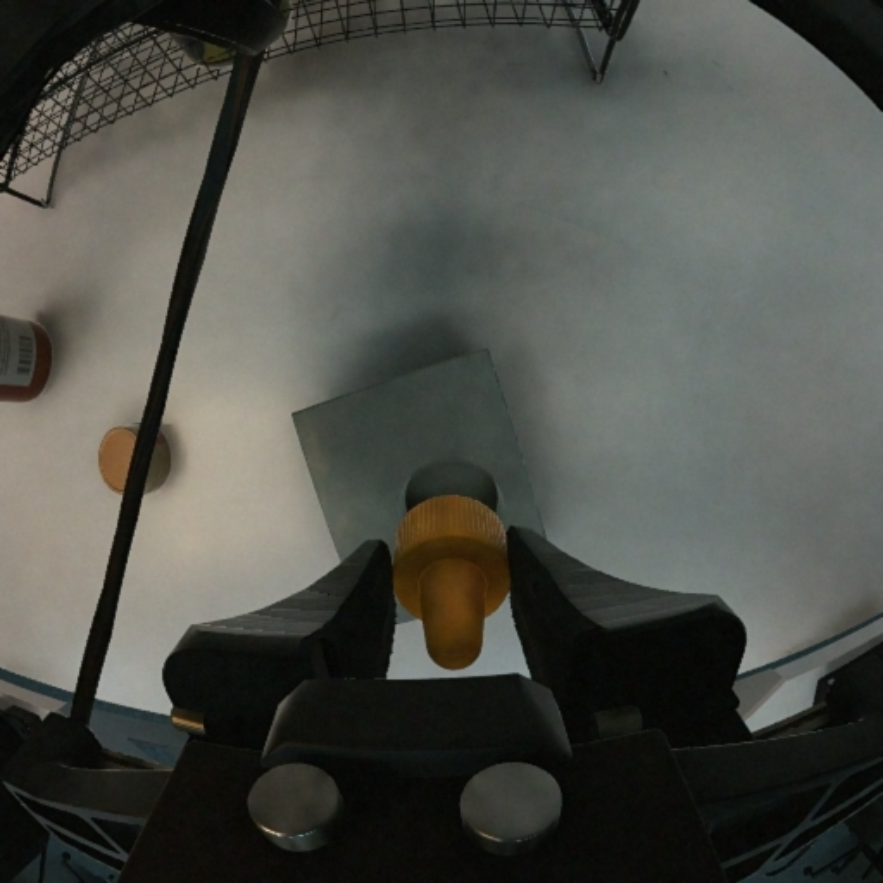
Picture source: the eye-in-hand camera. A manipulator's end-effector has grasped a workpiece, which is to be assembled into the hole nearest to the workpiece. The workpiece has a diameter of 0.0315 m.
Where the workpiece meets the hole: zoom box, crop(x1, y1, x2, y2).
crop(300, 420, 590, 710)
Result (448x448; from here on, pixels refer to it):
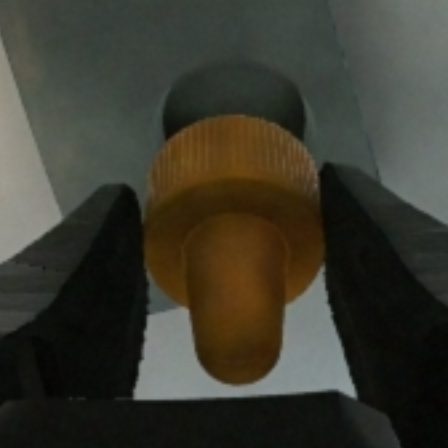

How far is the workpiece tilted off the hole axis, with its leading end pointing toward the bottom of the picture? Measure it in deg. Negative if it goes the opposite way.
-16

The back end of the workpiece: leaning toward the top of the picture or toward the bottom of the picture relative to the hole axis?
Down

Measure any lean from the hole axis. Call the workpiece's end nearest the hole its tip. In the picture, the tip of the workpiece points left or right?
left

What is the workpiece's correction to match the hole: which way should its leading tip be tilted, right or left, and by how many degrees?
Right, 2 degrees

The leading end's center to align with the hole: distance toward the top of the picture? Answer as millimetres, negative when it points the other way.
3

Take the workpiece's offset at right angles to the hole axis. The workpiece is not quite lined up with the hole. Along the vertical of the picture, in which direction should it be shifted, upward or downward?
Upward

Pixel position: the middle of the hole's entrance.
(233, 142)

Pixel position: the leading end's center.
(232, 190)

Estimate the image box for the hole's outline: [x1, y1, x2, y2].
[149, 58, 317, 222]

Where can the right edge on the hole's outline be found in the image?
(317, 142)

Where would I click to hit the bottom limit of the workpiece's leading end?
(231, 258)

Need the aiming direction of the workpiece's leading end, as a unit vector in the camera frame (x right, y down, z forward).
[0.00, -0.32, 0.95]

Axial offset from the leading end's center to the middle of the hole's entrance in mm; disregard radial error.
Unclear when looking along the axis: roughly 20 to 37 mm. A side view would settle it.

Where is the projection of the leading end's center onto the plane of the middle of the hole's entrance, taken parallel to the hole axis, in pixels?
(233, 157)
